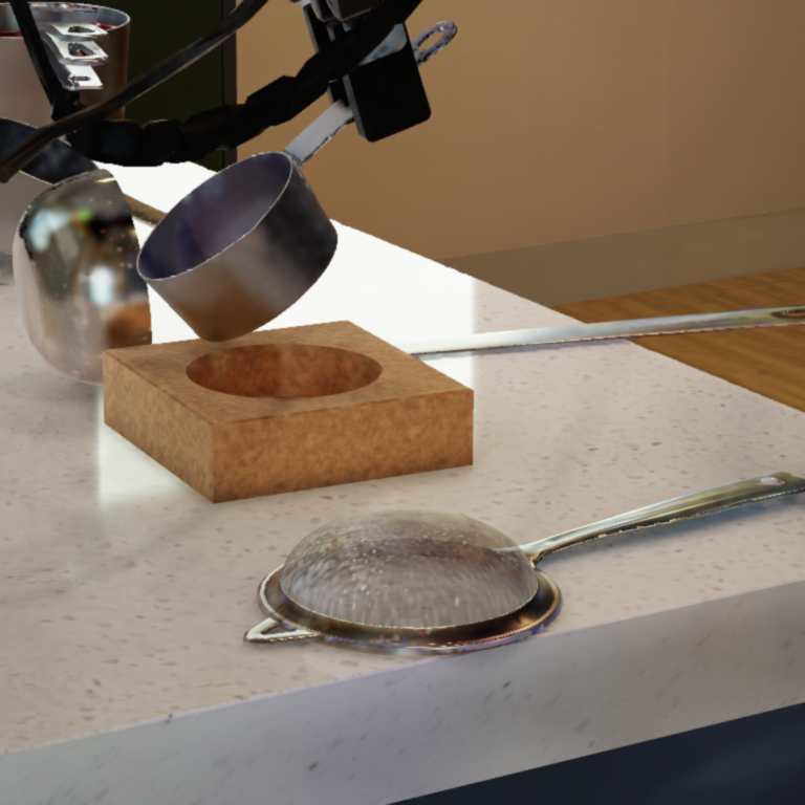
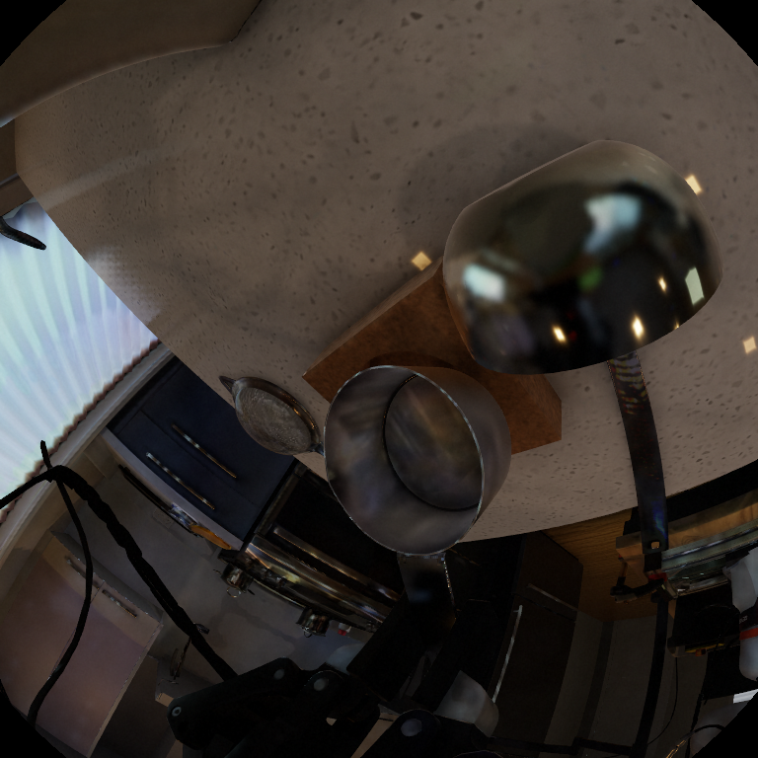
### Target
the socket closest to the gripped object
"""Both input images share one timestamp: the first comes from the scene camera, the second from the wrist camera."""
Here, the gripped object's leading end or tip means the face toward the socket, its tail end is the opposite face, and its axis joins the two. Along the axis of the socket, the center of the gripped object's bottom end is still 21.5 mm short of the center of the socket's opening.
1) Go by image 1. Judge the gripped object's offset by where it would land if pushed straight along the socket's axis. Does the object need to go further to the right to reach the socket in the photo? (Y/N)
Y
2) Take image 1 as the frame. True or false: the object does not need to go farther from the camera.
True
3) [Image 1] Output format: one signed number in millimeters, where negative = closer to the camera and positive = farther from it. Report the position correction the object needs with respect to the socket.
-16.5
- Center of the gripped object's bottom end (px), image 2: [440, 443]
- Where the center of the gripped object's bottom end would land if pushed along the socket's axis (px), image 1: [268, 354]
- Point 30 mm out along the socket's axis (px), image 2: [393, 467]
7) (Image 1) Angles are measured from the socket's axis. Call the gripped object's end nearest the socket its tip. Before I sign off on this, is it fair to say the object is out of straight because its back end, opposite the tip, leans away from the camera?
No
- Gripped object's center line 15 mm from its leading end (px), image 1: [238, 246]
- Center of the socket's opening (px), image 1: [284, 370]
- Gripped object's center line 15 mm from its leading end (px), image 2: [415, 455]
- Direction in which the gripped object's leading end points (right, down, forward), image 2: [0.65, -0.09, 0.75]
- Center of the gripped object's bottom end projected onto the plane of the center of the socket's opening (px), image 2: [455, 399]
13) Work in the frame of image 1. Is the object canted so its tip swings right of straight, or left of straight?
Right
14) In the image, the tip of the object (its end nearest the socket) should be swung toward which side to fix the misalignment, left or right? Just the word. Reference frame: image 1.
left
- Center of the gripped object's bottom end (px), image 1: [268, 284]
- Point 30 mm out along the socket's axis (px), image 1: [284, 270]
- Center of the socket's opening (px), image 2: [419, 408]
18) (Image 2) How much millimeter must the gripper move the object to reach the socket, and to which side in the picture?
12.0 mm to the left
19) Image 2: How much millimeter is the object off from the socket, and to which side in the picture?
12.0 mm to the right
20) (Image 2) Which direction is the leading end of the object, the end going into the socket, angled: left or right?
right
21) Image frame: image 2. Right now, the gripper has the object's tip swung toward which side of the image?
Right
